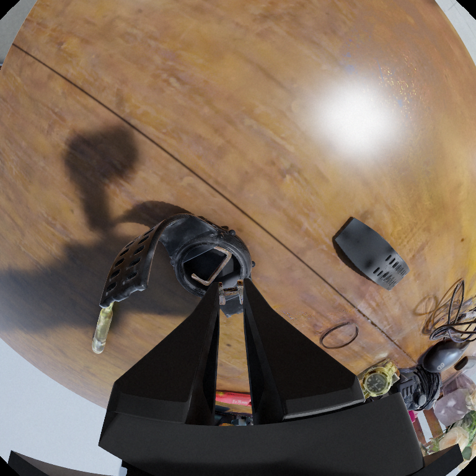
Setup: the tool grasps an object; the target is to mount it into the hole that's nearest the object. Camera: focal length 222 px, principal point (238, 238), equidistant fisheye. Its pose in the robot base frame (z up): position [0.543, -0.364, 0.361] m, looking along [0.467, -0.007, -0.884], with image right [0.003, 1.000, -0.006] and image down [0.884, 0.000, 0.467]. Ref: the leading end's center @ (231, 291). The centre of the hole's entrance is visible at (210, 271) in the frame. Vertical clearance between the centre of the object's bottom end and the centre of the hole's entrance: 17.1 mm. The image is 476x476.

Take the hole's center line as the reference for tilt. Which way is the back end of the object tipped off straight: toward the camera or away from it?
The back end is tipped toward the camera.
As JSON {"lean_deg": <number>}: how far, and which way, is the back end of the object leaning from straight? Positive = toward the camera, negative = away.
{"lean_deg": 8}
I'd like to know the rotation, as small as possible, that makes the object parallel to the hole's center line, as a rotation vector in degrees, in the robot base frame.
[2, 7, 0]
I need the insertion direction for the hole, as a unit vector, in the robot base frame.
[0.00, 0.00, -1.00]
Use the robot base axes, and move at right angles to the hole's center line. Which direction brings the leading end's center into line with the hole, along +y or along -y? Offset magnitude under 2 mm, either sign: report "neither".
-y
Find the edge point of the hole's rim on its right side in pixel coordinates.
(241, 275)
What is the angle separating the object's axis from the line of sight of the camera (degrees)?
34
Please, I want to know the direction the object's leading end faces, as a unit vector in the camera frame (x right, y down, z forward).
[-0.03, -0.35, 0.94]
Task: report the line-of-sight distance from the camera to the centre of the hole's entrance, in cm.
13.2 cm
